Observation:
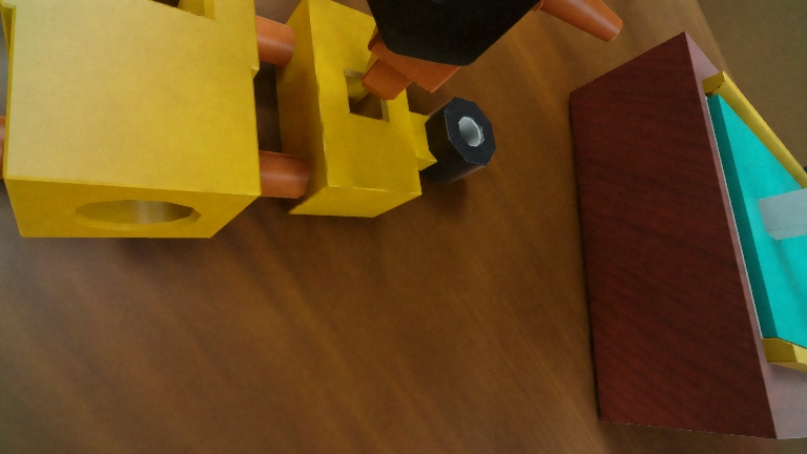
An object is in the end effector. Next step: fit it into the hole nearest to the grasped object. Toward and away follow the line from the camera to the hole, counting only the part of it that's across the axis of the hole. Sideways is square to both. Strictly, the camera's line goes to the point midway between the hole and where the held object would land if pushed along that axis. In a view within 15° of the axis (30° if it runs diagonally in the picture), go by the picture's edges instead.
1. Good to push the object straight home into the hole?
No. Swing the object's tail end 5 degrees toward the bottom of the picture and 2 degrees away from the viewer, pivoting on its leading end. Roll it 26 degrees anticlockwise, as seen from its tail end. Shift the object 1.7 mm toward the viewer. Then guide it straight in.
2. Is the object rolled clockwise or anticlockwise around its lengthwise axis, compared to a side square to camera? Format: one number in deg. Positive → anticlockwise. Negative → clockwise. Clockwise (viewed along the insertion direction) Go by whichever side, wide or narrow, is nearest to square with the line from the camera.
15
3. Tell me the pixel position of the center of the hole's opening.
(366, 95)
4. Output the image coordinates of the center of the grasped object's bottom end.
(375, 84)
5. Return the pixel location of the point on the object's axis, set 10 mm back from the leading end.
(399, 57)
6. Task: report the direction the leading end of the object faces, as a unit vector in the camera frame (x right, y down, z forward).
[-0.53, 0.28, 0.80]
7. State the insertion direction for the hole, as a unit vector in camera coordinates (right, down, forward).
[-0.61, 0.25, 0.75]
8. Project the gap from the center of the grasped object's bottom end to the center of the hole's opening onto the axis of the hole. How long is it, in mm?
2.4 mm
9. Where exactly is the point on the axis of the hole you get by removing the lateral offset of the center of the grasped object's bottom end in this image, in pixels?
(373, 90)
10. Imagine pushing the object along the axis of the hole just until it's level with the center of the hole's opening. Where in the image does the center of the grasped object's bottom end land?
(369, 90)
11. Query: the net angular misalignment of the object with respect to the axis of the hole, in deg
6 degrees
